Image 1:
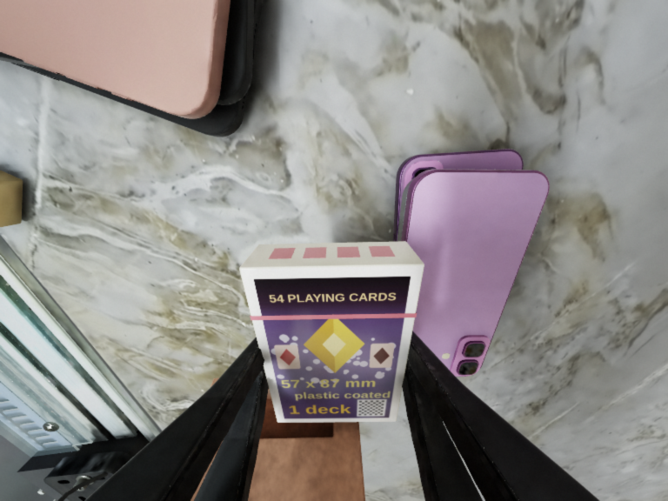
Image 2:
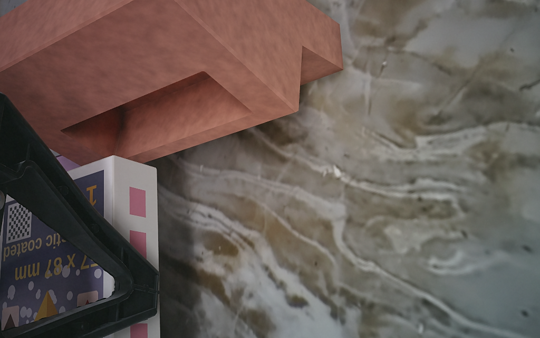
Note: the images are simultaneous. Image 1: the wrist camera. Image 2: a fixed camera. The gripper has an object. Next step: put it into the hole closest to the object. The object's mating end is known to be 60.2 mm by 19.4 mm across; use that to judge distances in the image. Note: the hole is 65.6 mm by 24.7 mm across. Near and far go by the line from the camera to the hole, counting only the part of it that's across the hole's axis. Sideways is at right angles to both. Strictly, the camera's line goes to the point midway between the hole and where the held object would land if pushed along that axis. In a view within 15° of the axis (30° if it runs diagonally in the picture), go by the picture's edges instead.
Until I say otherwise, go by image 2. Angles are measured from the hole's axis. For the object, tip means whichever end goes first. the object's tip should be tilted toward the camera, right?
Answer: no
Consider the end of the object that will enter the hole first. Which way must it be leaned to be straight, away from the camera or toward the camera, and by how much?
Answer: Away from the camera, 8°
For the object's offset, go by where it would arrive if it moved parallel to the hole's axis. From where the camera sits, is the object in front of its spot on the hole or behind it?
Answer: behind
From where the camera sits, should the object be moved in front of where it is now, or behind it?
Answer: in front
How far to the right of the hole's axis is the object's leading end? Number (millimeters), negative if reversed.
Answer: -21
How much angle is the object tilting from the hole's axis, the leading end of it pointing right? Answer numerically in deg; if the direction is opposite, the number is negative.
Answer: -12
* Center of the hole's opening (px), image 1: (277, 410)
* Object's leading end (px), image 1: (336, 402)
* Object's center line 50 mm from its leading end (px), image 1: (334, 334)
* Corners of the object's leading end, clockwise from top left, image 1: (285, 384), (387, 383), (396, 422), (277, 423)
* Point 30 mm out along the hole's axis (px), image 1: (266, 393)
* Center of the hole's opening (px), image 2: (152, 122)
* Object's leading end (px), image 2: (75, 181)
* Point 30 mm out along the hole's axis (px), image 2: (136, 203)
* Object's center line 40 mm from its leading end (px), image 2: (72, 297)
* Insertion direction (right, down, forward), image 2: [0.07, -0.87, 0.49]
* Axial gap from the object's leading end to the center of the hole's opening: 14 mm
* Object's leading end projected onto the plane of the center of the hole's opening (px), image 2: (83, 148)
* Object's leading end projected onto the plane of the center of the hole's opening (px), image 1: (336, 409)
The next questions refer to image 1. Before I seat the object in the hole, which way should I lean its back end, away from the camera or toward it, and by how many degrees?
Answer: Toward the camera, by 13 degrees.
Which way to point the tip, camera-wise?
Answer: Away from the camera.
